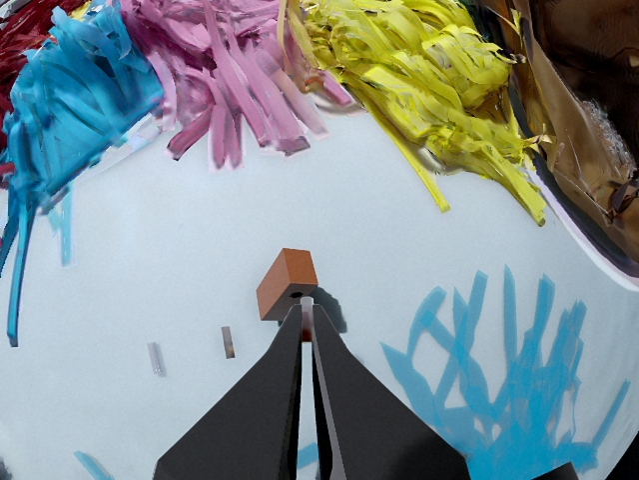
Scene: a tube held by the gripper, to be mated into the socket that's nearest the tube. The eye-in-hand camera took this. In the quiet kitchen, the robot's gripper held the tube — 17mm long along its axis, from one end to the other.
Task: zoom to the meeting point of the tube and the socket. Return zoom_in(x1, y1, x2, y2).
zoom_in(250, 260, 350, 360)
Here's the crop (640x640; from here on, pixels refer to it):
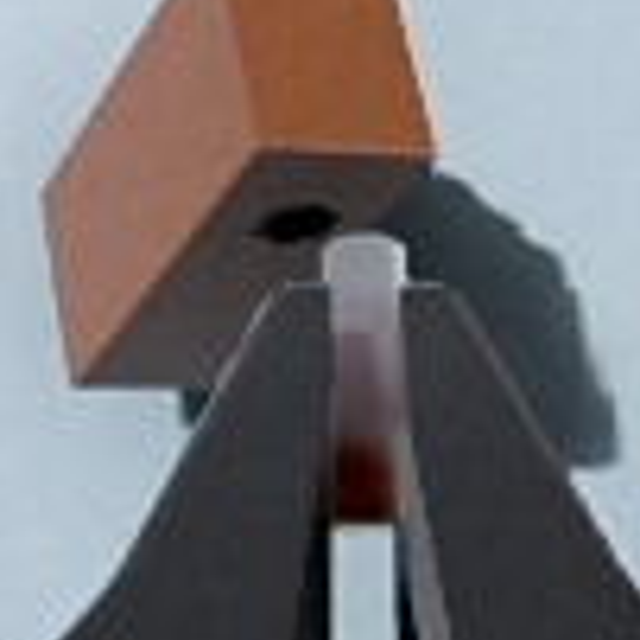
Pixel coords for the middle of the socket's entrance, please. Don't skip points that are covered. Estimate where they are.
(296,224)
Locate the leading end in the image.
(364,250)
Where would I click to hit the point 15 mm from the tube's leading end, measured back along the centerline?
(364,491)
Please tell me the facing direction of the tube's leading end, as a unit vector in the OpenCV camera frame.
[-0.02, -0.81, 0.59]
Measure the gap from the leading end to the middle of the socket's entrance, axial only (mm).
4.9 mm
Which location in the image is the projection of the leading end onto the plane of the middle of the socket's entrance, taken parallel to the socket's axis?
(347,178)
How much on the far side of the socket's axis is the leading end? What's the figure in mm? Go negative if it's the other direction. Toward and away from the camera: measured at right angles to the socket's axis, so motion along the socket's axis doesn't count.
-4.7
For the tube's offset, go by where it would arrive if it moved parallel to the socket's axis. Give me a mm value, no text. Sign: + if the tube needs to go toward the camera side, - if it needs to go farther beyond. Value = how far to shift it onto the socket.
-4.7
